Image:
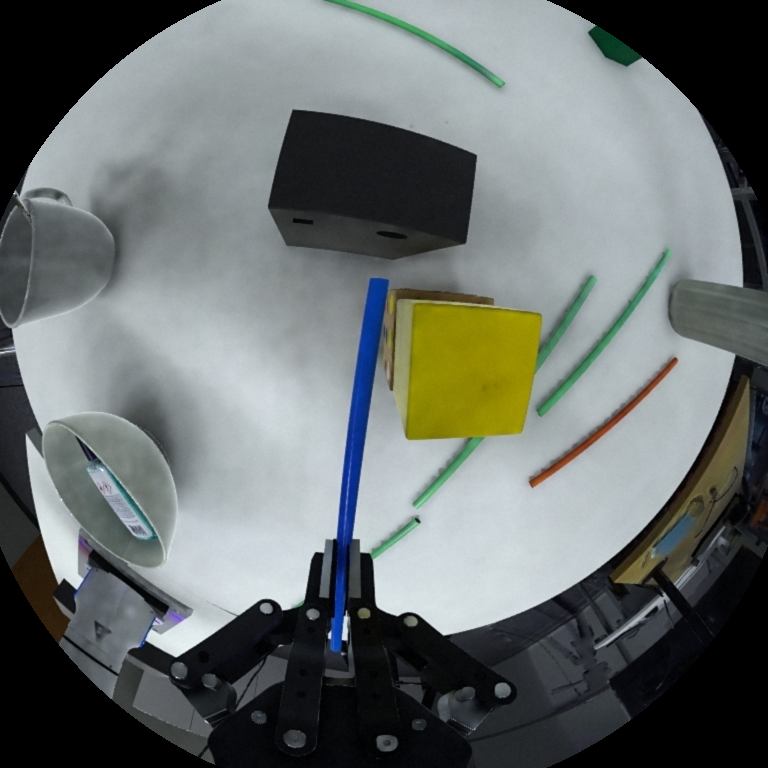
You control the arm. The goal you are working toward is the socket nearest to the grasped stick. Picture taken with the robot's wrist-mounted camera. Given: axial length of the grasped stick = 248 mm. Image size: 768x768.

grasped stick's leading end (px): (379, 279)
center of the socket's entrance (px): (392, 235)
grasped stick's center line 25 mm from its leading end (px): (370, 340)
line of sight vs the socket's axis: 78°
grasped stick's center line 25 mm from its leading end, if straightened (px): (370, 339)
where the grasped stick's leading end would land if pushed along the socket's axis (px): (386, 235)

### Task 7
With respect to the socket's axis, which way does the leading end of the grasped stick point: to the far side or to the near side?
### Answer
far side

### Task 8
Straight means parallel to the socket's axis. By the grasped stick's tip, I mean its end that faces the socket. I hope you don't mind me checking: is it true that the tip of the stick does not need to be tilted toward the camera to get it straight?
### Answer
No

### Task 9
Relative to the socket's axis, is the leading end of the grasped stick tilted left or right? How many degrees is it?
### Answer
0°

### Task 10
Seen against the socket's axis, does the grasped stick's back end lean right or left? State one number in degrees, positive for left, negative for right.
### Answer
0

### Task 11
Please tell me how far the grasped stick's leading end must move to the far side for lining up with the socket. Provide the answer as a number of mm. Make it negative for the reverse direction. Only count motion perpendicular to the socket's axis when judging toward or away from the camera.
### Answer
-2.1
